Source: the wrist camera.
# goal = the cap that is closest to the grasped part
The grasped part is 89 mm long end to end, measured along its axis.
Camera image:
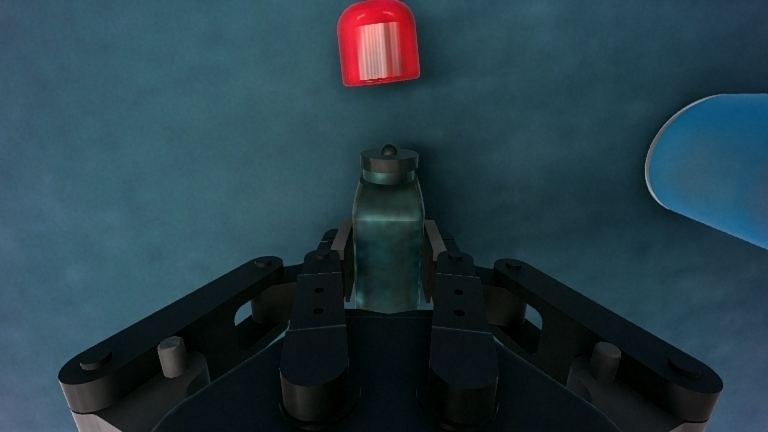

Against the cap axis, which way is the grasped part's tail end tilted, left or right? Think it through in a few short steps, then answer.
Leading end at (389,143)
50 mm back along its center line: (387,254)
If it were straight, that would be at (400,253)
The difference has a component of 12.6 px left
At about 2.2 px/mm, that's 12.6 / 2.2 = 5.7 mm
Its tail end leans asin(5.7 / 50) = 7° that way, so its leading end points right
Answer: Left
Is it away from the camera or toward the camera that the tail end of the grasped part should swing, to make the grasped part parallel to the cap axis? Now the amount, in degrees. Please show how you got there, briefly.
Leading end at (389,143)
50 mm back along its center line: (387,254)
If it were straight, that would be at (400,253)
The difference has a component of 0.6 px toward the camera
At about 1.08 px/mm, that's 0.6 / 1.08 = 0.6 mm
Its tail end leans asin(0.6 / 50) = 1° that way, so its leading end points away from the camera
Answer: 1° away
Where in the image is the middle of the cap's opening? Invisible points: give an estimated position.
(381,82)
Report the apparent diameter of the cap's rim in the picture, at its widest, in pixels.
66
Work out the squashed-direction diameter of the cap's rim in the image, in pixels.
2
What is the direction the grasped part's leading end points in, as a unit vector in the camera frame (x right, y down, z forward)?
[0.01, -0.93, -0.38]
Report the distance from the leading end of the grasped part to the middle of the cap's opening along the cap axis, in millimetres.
23.1
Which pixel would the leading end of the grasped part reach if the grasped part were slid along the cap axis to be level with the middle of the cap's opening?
(383,81)
